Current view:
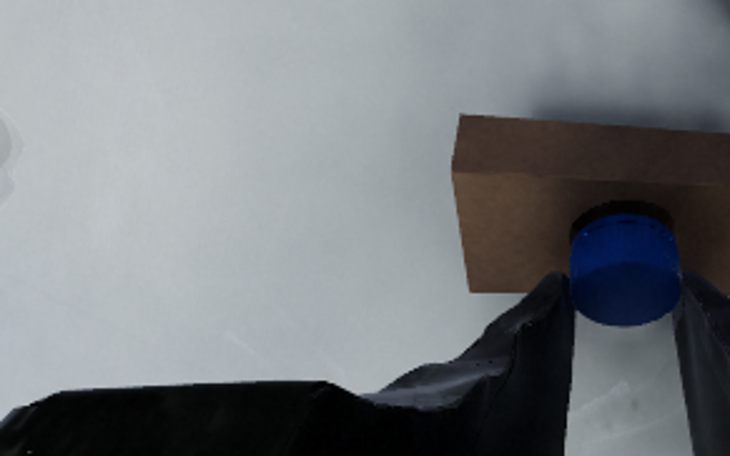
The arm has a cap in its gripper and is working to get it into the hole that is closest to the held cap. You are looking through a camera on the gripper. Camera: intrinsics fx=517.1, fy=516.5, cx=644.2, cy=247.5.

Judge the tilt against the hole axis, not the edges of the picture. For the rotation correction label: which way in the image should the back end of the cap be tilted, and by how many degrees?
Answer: Right, 3°
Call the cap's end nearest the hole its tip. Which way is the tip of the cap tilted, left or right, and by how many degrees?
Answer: Right, 3 degrees
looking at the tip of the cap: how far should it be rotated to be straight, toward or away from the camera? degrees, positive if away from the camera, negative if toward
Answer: -5°
